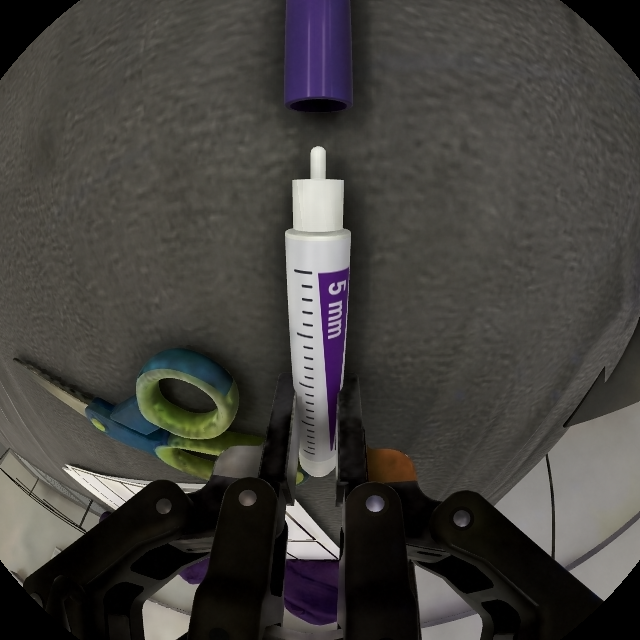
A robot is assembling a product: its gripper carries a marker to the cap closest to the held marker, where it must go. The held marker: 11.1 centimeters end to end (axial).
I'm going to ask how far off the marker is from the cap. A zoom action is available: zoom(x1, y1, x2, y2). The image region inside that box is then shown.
zoom(240, 60, 510, 330)
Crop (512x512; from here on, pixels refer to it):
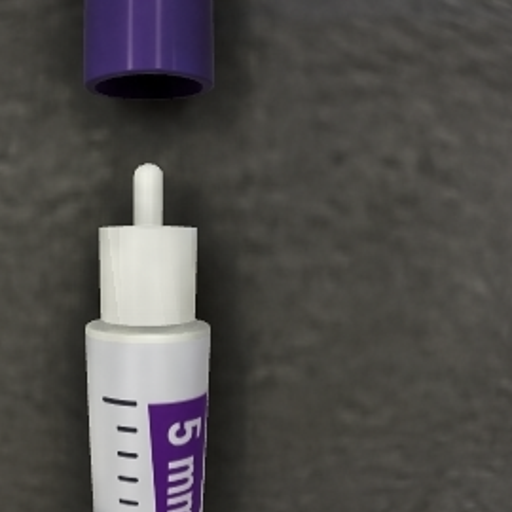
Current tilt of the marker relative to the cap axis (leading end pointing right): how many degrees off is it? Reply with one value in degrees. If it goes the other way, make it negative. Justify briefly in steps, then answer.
Leading end at [148, 163]
30 mm back along its center line: [148, 404]
If it were straight, that would be at [149, 401]
The difference has a component of 1.3 px left
At about 7.8 px/mm, that's 1.3 / 7.8 = 0.2 mm
Its tail end leans asin(0.2 / 30) = 0° that way
=> 0
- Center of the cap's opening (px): [148, 87]
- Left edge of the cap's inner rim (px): [94, 89]
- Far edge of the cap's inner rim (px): [148, 98]
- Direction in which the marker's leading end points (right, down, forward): [0.00, -0.88, -0.47]
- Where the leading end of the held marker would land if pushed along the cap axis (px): [148, 84]
